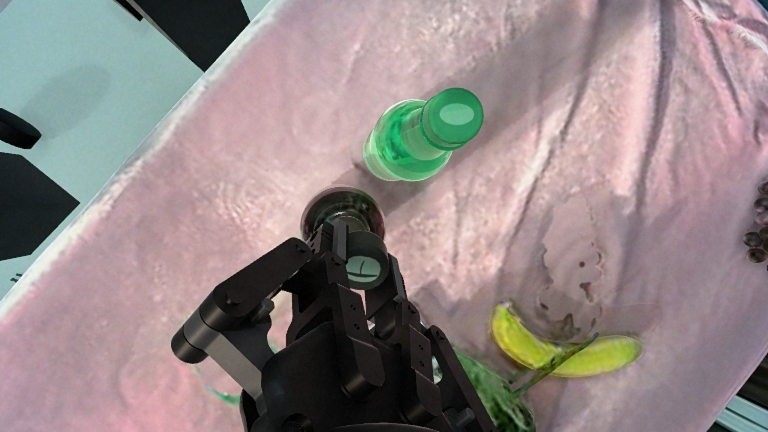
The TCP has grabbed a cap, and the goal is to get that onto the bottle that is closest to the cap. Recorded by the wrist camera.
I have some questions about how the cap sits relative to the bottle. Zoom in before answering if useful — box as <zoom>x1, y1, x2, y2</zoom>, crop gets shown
<zoom>310, 200, 410, 300</zoom>
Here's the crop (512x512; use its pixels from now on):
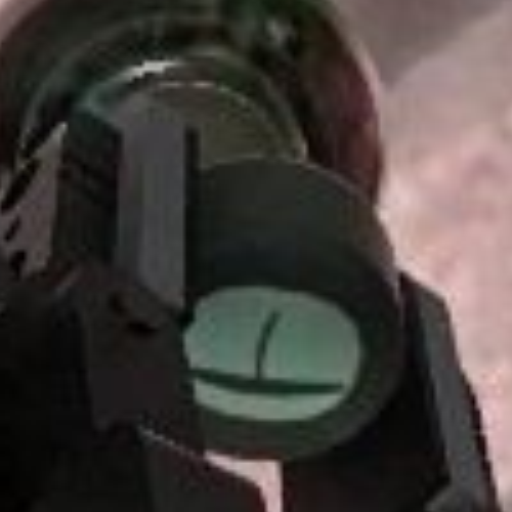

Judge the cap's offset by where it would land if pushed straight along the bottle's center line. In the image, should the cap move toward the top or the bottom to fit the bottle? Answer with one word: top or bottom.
top

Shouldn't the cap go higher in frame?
Yes

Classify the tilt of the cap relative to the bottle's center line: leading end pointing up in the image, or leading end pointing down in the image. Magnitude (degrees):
27° up

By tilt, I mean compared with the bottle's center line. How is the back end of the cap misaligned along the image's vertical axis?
Tilted down

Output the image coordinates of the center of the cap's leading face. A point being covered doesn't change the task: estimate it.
(260, 267)

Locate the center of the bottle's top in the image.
(190, 194)

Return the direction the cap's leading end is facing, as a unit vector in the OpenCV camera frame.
[-0.08, -0.50, 0.86]

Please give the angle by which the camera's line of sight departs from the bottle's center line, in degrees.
7

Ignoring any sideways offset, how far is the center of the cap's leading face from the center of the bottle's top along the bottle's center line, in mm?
Can't tell exactly from nearly end-on: probably 26 to 52 mm. A side view would help.

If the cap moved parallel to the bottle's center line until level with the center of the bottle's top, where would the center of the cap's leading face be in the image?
(237, 230)

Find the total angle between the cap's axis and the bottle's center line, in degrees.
27
